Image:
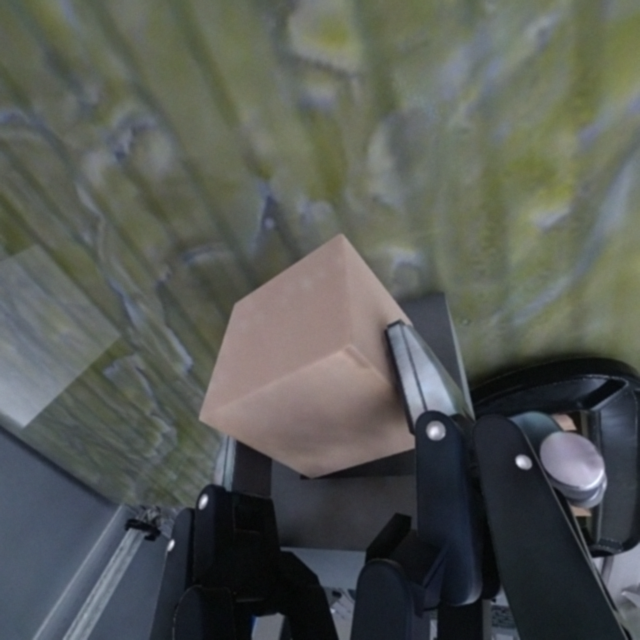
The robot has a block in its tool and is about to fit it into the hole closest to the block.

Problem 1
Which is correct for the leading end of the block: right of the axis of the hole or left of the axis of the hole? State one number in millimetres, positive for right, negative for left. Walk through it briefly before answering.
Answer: Leading end at (364,396), hole at (369,415)
Gap along the axis ≈ 14.9 mm
Pushed straight in, it lands at (375,416)
Its miss has a component of 4.8 px right
Scale that way ≈ 2.06 px/mm
Offset = 4.8 / 2.06 = 2.3 mm
So: 2.3

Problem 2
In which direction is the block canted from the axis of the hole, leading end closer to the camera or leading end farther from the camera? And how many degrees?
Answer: farther, 4°

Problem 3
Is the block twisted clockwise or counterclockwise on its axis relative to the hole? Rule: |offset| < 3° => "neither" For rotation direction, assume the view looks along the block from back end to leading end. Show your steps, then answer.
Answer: Across its leading end, its midline runs from (312,417) to (426,372)
Matched to the hole, that would run from (313,411) to (428,378)
So it's rolled about 6° counterclockwise
So: counterclockwise

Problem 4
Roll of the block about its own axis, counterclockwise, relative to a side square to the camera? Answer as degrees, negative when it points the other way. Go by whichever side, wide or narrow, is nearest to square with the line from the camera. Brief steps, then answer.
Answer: Across its leading end, its midline runs from (312,417) to (426,372)
Square to the camera, that would run from (321,448) to (406,346)
So it's rolled about 36° clockwise
So: -36

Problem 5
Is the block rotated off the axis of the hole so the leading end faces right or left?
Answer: right

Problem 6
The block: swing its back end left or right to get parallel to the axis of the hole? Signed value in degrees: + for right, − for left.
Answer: 14

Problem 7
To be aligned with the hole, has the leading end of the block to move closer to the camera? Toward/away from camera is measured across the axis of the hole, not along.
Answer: no

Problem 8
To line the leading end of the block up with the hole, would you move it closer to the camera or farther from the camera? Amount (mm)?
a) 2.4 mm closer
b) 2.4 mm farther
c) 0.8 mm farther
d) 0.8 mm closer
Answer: b

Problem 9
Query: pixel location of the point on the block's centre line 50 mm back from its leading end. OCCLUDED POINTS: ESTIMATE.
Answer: (294,335)

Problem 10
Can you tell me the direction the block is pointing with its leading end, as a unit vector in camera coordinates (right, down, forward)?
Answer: [0.60, 0.59, 0.54]
